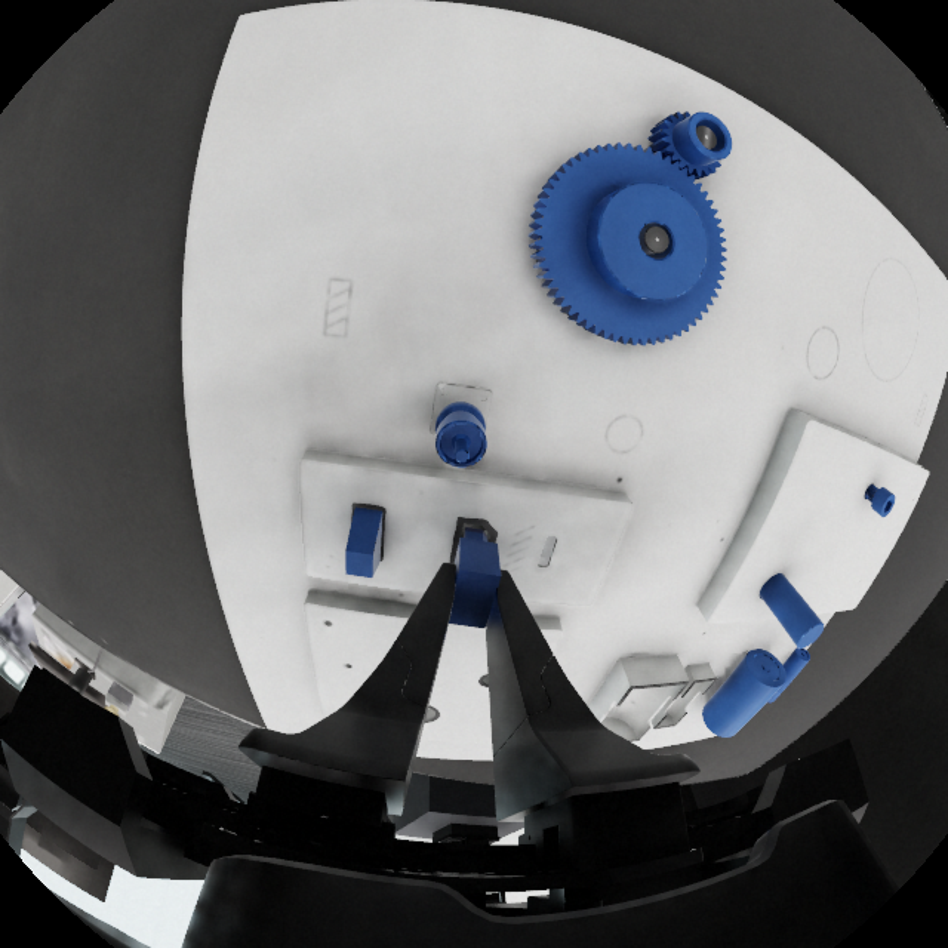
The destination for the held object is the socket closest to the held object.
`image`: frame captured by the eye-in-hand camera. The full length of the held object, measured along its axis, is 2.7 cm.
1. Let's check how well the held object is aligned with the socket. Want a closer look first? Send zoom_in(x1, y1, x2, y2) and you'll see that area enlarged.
zoom_in(410, 490, 560, 640)
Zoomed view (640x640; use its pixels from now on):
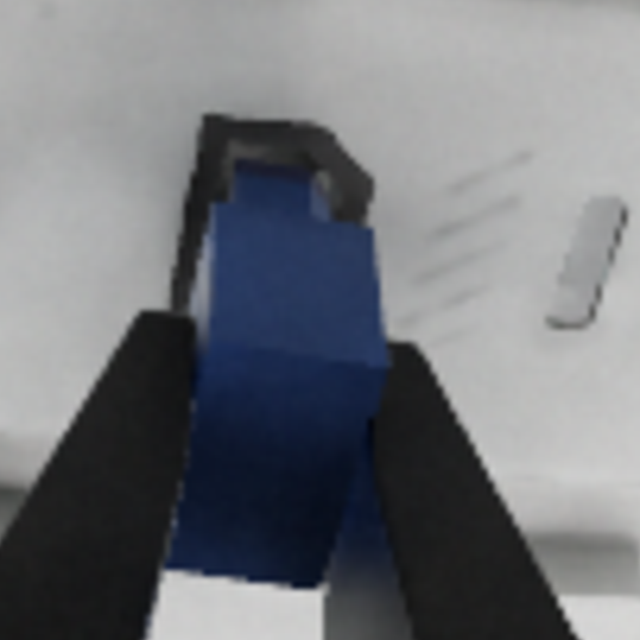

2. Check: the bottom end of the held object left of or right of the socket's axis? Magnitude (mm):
left, 0.6 mm

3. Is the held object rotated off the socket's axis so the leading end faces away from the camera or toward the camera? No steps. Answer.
away

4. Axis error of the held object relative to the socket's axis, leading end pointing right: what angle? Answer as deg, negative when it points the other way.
2
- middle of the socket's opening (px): (270, 240)
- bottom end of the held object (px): (263, 252)
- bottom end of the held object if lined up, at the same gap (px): (271, 267)
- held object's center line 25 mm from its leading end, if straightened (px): (277, 469)
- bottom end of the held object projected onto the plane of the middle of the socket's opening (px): (262, 225)
